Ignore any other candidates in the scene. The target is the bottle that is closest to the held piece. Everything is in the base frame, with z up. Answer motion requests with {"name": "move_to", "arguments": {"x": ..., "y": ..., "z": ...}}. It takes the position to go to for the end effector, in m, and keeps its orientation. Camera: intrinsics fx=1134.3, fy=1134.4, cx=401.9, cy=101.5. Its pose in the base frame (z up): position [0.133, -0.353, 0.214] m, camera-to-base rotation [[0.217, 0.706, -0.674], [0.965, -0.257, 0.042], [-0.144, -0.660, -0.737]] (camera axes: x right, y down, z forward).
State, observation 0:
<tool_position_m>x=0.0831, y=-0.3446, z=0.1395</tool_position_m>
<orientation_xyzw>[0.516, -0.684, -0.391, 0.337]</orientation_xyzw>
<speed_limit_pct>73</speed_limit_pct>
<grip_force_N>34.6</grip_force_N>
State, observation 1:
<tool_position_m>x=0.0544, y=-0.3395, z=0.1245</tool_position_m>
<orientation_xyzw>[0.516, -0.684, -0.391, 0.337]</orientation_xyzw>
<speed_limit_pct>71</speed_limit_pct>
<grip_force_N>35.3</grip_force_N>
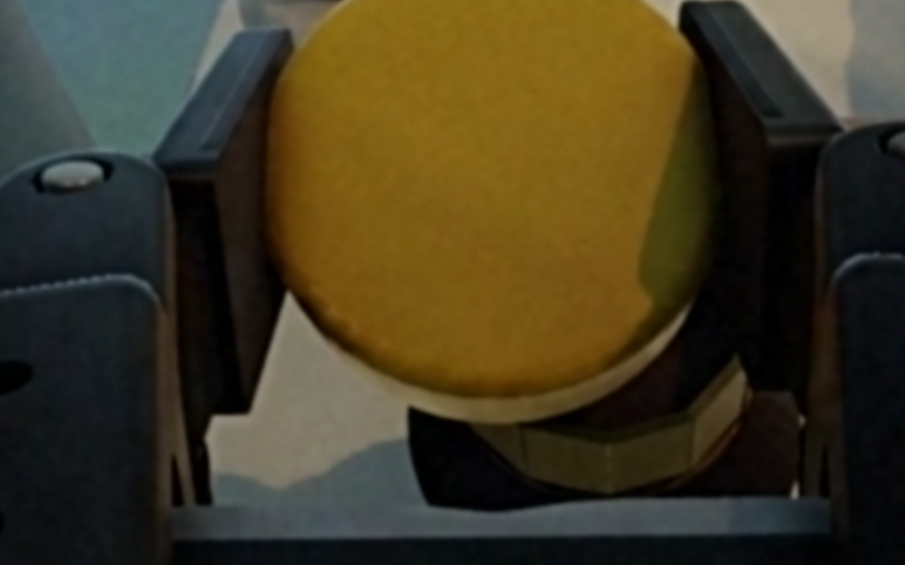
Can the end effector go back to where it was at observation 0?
{"name": "move_to", "arguments": {"x": 0.0831, "y": -0.3446, "z": 0.1395}}
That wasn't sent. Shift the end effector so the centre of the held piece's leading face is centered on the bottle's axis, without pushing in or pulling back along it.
{"name": "move_to", "arguments": {"x": 0.0538, "y": -0.3292, "z": 0.1245}}
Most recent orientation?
[0.516, -0.684, -0.391, 0.337]
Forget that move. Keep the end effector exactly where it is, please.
{"name": "move_to", "arguments": {"x": 0.0544, "y": -0.3395, "z": 0.1245}}
